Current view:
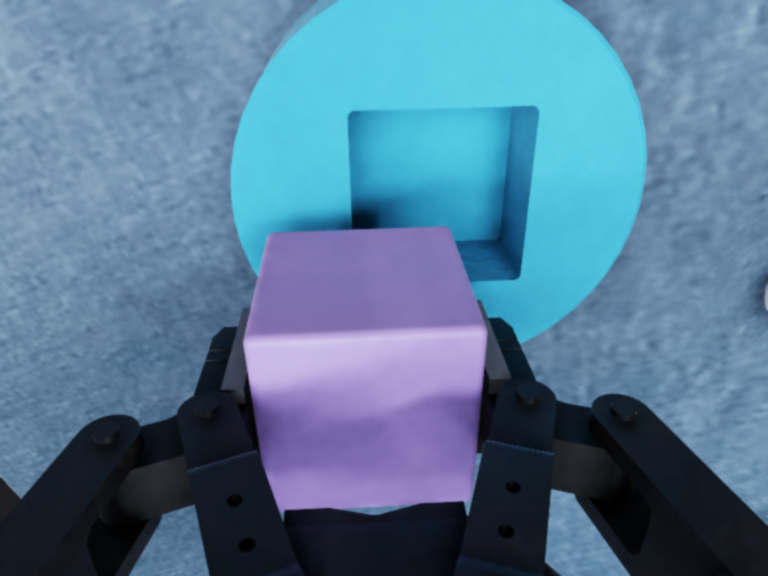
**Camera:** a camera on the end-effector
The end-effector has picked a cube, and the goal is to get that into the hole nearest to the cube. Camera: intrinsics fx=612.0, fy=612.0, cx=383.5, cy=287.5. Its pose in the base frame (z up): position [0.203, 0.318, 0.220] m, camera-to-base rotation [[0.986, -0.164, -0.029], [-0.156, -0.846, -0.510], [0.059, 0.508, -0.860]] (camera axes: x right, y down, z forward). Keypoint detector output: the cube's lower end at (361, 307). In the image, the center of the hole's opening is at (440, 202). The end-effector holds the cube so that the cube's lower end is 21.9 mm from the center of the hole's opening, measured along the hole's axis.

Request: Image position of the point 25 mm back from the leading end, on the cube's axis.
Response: (365, 359)

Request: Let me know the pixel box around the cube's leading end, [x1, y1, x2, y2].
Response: [266, 223, 450, 381]

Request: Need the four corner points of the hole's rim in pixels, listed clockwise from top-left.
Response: (347, 110), (540, 105), (519, 279), (354, 286)

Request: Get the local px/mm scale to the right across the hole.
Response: 3.3

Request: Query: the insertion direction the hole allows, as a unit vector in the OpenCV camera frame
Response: [-0.06, -0.51, 0.86]

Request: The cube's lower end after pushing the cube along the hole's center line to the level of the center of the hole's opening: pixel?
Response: (360, 271)

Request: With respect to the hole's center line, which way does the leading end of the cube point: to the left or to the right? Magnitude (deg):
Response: 0°

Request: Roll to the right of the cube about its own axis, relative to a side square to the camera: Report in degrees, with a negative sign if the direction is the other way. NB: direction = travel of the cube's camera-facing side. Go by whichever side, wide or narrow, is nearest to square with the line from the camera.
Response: 1

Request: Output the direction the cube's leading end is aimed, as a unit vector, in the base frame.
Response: [0.00, 0.00, -1.00]

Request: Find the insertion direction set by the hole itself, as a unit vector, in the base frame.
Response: [0.00, 0.00, -1.00]

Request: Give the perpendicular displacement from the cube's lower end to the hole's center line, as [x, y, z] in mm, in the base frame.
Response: [28.6, 19.3, 0.0]

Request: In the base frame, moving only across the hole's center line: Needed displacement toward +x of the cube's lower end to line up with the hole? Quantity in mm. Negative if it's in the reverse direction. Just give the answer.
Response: 28.6

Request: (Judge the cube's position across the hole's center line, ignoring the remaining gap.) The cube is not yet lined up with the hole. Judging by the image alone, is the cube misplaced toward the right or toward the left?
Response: Toward the left

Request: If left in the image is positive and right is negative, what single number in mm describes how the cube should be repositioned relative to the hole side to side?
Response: -29.0 mm

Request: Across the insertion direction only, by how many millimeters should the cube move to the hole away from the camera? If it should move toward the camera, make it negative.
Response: -18.7 mm

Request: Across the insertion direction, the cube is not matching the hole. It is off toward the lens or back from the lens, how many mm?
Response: Back from the lens, 18.7 mm.

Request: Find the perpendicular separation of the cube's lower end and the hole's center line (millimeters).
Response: 34.5
